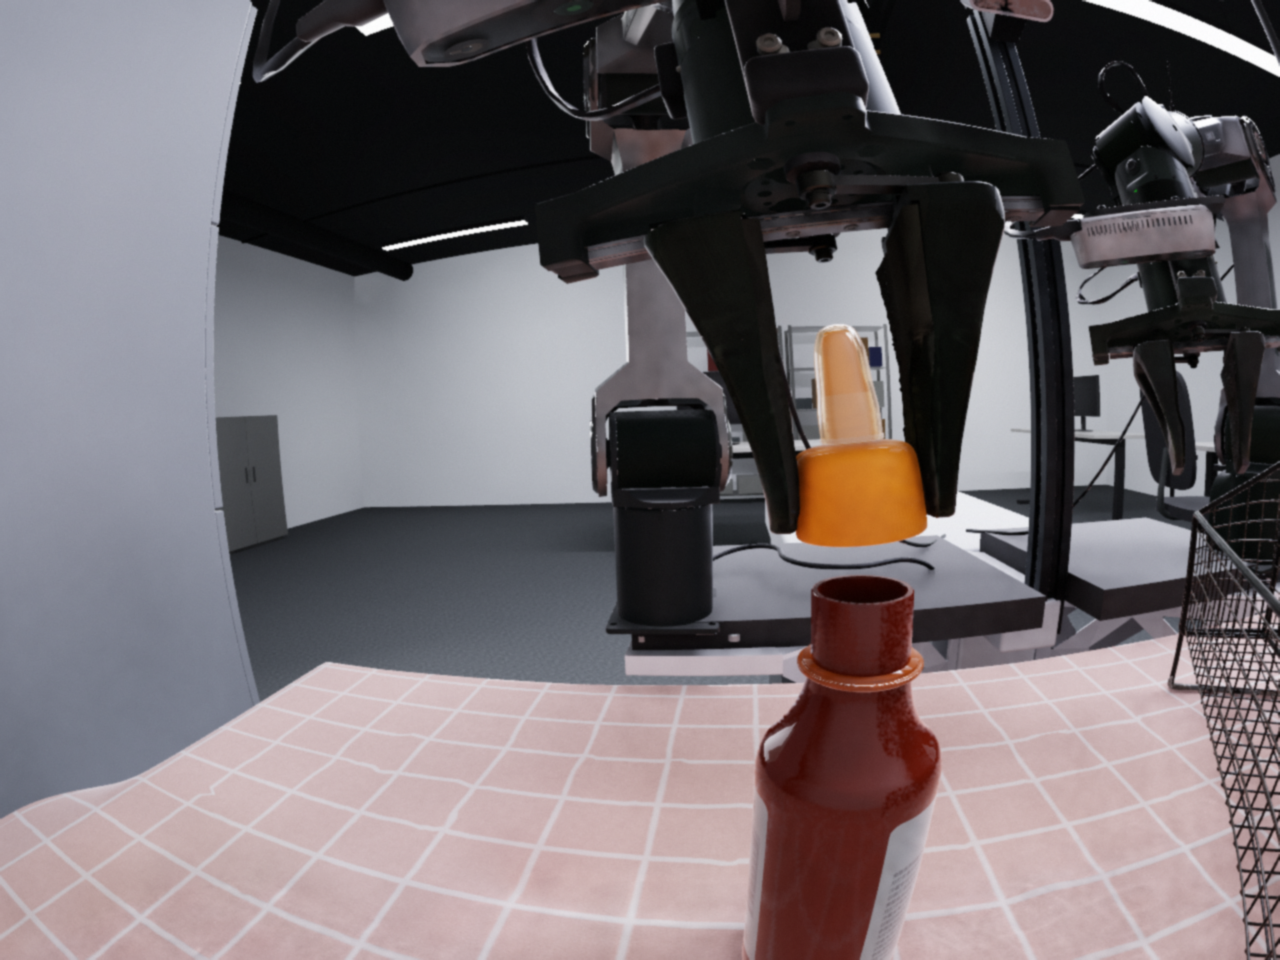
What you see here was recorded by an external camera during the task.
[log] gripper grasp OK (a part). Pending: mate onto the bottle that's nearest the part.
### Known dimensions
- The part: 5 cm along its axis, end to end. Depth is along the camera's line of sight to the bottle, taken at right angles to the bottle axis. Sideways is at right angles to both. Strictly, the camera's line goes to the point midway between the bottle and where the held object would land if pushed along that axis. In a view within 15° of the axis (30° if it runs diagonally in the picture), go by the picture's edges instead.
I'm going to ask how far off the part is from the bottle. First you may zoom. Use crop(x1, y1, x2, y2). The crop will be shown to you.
crop(580, 250, 960, 630)
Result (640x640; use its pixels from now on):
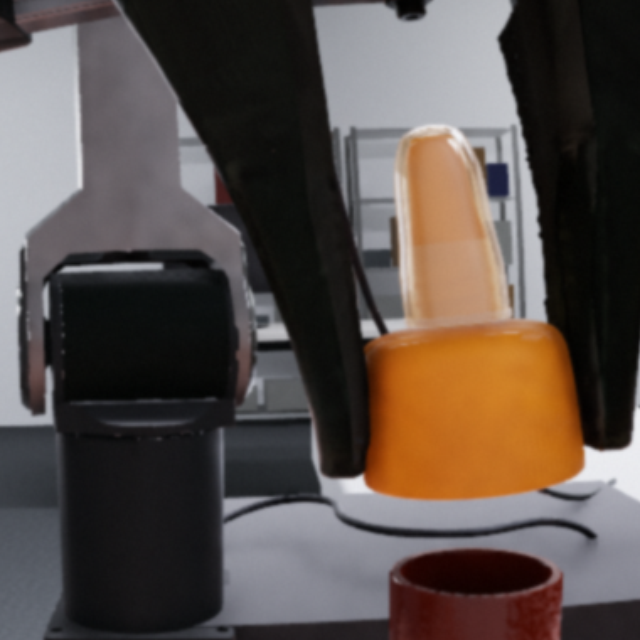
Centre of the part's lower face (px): (474, 474)
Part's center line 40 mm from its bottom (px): (446, 192)
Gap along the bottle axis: 1.26 cm
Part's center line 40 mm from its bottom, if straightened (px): (469, 191)
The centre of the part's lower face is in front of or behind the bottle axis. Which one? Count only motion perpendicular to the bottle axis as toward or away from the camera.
Behind
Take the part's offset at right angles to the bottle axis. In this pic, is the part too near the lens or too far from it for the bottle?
Too far
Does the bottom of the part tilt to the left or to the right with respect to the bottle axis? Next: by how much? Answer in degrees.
Right, 5°
